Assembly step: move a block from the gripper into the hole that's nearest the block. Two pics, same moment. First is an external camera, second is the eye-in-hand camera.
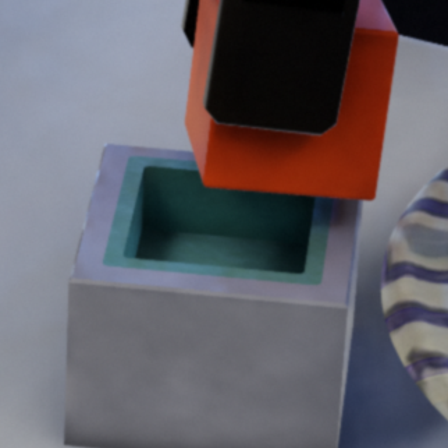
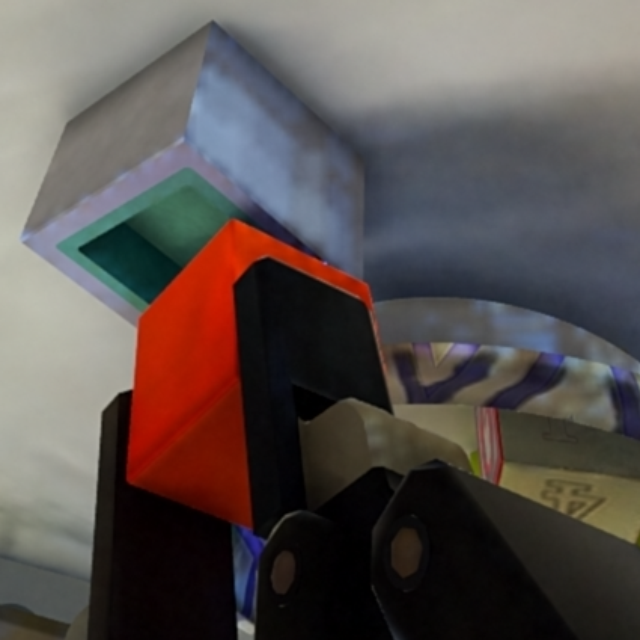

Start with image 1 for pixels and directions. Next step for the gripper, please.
Swing the block's rear end 4° left and 10° closer to the camera, pivoting on its leading end. Twist it 12° clockwise, as seen from its rear end. Shift the block 0.0088 m left and 0.0089 m closer to the camera. Then push it straight in.
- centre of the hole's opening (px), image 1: (222,218)
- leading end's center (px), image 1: (277,163)
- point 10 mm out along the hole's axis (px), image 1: (225,167)
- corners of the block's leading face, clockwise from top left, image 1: (183,125), (348,139), (375,202), (202,188)
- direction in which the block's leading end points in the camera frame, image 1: [-0.13, 0.92, 0.38]
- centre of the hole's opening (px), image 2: (188,264)
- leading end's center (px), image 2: (251,300)
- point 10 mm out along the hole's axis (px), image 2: (178,311)
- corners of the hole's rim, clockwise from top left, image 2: (75,249), (188,183), (305,280), (187,334)
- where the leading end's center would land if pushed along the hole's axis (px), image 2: (255,271)
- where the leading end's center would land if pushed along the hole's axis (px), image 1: (275,195)
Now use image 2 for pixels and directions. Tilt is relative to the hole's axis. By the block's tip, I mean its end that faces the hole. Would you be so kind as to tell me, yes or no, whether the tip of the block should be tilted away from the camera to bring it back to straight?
No
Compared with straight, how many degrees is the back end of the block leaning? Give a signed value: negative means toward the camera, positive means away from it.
-5°
